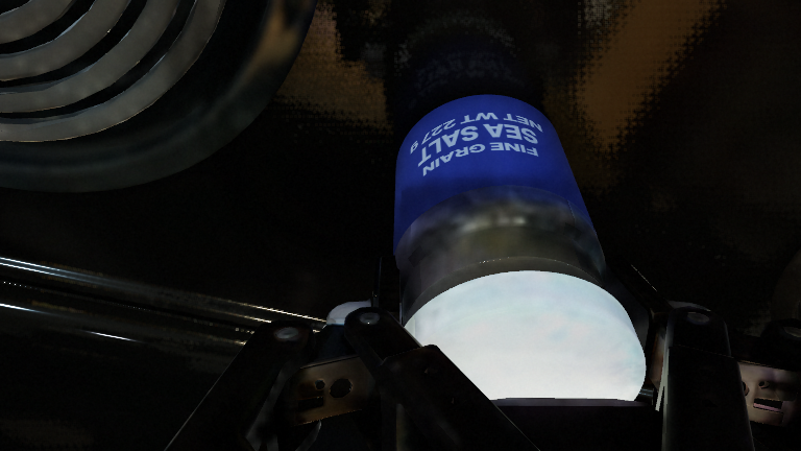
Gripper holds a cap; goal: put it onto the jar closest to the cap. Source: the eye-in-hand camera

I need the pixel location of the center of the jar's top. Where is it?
x=506, y=331
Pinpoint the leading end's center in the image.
x=511, y=356
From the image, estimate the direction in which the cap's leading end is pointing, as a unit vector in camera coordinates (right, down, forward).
[0.00, -0.61, 0.79]
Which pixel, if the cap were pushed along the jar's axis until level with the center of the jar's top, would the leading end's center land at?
x=508, y=341
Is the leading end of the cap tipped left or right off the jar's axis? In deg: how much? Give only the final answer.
left, 0.9 deg
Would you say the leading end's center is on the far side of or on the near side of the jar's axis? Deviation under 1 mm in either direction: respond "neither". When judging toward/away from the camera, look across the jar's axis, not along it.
far side
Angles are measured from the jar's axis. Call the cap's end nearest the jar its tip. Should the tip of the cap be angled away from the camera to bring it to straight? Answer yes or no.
no
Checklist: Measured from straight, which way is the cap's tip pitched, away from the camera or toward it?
The tip is pitched 3.1° away from the camera.
